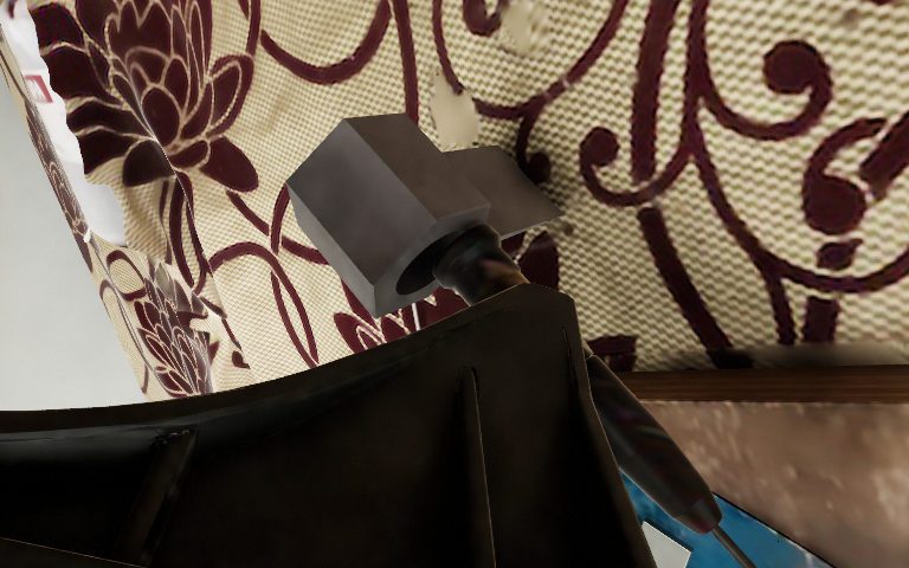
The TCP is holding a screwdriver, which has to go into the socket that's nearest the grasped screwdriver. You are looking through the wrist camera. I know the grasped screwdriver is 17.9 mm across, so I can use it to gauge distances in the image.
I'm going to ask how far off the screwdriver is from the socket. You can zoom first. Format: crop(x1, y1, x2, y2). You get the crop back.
crop(260, 130, 690, 560)
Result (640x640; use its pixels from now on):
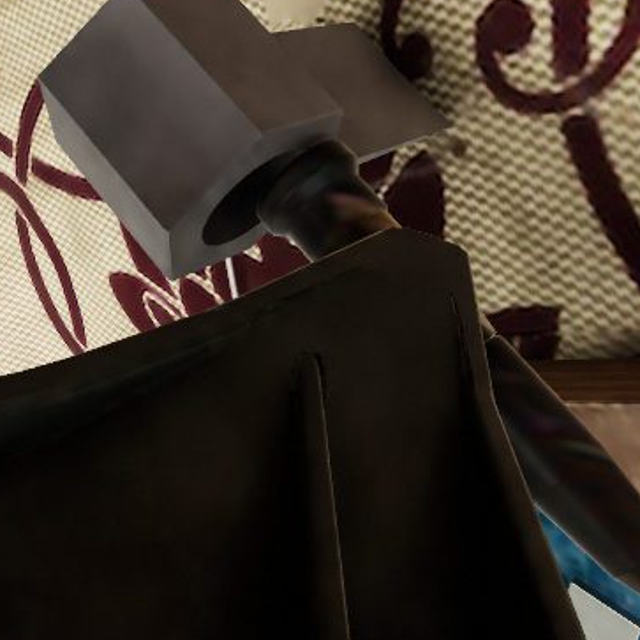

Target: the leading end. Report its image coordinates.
(298, 178)

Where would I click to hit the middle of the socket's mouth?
(256, 198)

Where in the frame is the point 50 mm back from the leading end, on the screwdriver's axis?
(523, 425)

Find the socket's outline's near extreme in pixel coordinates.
(238, 182)

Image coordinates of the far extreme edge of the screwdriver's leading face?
(308, 191)

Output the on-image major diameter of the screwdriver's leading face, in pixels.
113 px

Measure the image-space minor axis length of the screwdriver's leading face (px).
36 px

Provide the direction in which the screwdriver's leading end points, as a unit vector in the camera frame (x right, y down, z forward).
[-0.64, -0.72, 0.28]

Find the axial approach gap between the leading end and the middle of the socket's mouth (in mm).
2 mm

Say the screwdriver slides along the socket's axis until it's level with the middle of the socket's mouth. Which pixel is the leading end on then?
(289, 168)

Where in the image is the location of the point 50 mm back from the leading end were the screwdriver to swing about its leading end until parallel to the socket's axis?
(523, 426)

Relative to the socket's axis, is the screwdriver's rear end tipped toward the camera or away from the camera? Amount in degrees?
0 degrees

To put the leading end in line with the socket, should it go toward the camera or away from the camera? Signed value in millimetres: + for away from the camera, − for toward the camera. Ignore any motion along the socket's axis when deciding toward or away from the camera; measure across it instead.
0
